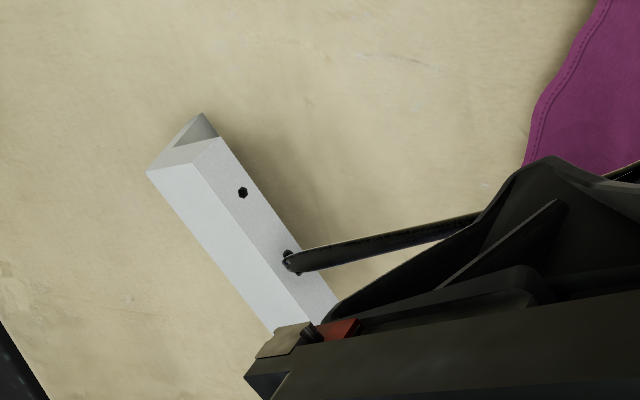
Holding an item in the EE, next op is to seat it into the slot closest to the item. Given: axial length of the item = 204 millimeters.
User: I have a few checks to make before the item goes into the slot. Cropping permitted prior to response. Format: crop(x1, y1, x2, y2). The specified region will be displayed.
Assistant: crop(220, 200, 350, 330)
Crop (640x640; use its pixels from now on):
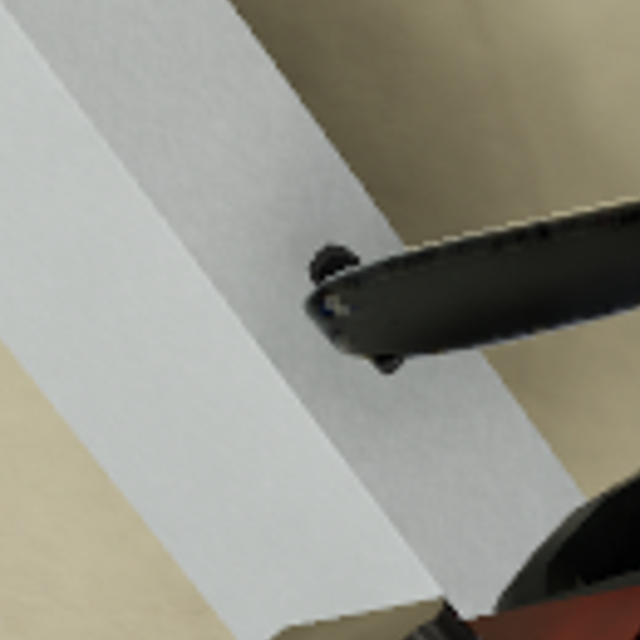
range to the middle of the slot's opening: 26.9 cm
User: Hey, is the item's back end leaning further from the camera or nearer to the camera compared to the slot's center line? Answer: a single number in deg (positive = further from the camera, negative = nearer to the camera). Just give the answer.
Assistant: -2
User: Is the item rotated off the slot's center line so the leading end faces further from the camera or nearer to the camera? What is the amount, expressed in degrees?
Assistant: further, 2°
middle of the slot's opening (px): [363, 306]
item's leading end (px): [317, 327]
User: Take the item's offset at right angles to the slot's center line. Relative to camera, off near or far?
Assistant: Near
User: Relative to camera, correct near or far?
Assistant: Far
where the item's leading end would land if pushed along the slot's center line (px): [284, 325]
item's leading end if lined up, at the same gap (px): [396, 307]
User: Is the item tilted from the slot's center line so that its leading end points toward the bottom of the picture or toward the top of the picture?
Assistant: down
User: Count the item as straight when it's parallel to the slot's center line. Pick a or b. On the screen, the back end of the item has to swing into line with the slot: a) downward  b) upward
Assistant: a
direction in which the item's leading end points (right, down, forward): [-0.59, 0.21, 0.78]
